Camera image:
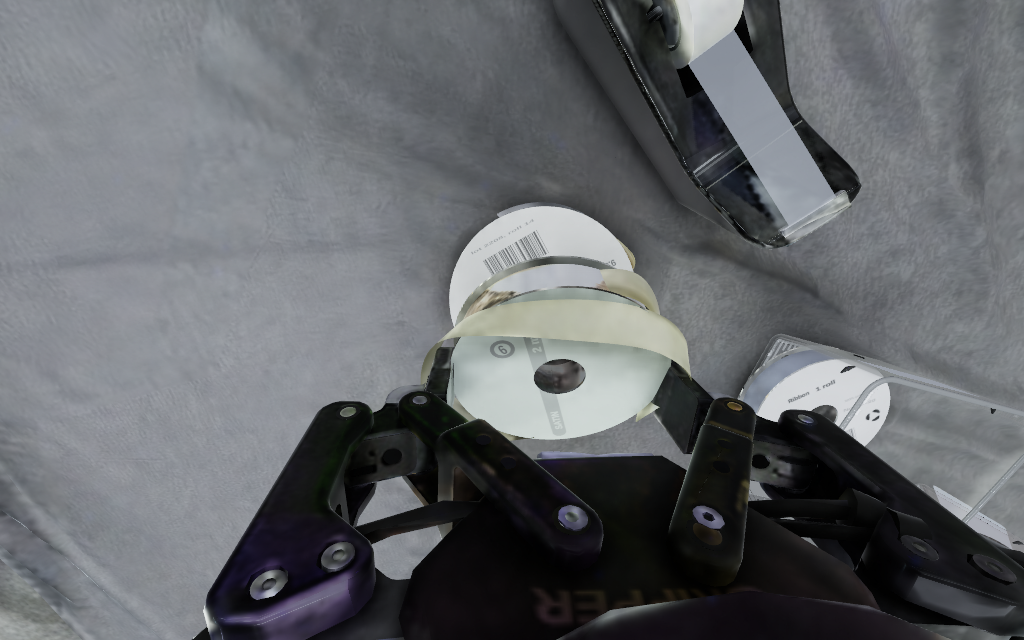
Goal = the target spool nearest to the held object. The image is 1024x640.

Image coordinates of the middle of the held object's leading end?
[553, 341]

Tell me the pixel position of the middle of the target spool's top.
[543, 304]

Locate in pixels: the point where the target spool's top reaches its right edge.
[635, 273]

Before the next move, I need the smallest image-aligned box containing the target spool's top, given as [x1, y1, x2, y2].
[450, 206, 635, 385]

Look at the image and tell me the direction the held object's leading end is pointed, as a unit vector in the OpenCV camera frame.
[-0.03, -0.64, 0.77]

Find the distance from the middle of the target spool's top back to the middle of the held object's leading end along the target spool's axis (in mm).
45.9 mm

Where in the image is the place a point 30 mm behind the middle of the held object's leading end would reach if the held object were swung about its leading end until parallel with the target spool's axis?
[565, 377]

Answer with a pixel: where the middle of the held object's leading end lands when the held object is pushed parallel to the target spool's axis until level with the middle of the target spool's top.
[541, 305]

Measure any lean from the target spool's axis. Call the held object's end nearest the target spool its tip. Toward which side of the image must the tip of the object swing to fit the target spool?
Left

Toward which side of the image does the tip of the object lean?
Right

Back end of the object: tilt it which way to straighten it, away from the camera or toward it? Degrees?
Toward the camera, 17°

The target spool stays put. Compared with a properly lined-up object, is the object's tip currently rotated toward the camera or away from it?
The tip is rotated 17° toward the camera.
